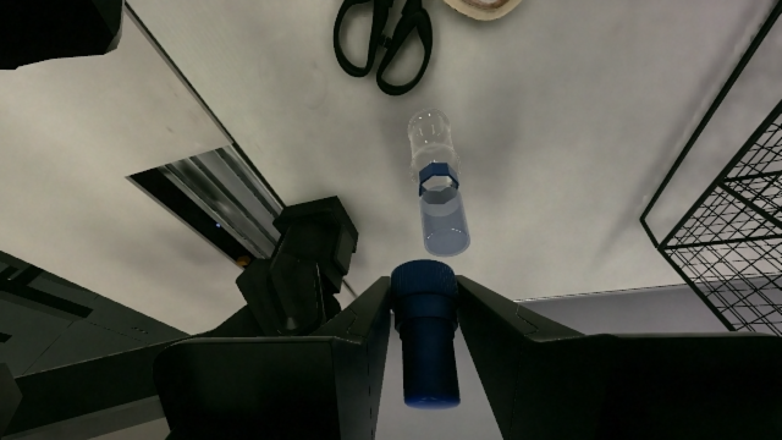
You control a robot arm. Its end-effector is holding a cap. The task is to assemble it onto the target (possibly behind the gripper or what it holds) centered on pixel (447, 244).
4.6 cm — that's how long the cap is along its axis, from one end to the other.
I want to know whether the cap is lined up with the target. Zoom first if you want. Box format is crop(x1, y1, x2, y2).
crop(330, 110, 620, 400)
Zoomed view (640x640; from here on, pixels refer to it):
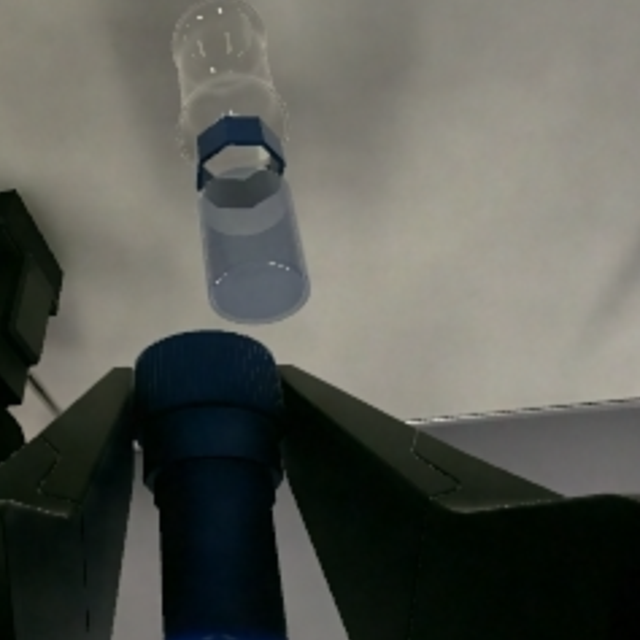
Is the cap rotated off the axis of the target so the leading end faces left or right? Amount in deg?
0.9° left
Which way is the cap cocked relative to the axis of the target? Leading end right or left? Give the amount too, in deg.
0.9° left
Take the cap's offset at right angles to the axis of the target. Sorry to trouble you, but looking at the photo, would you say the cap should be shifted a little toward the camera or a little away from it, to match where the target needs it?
toward
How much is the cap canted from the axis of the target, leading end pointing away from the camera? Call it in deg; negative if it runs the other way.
-1.0
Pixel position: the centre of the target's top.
(258, 296)
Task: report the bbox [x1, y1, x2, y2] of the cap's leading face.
[133, 328, 275, 403]
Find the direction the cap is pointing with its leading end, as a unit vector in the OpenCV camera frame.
[0.02, -0.72, 0.70]
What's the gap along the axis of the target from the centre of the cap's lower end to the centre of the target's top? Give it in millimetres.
11.6 mm
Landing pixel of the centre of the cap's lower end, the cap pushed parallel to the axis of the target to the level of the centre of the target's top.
(201, 322)
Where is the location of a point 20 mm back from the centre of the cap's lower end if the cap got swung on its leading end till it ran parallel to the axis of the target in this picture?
(209, 471)
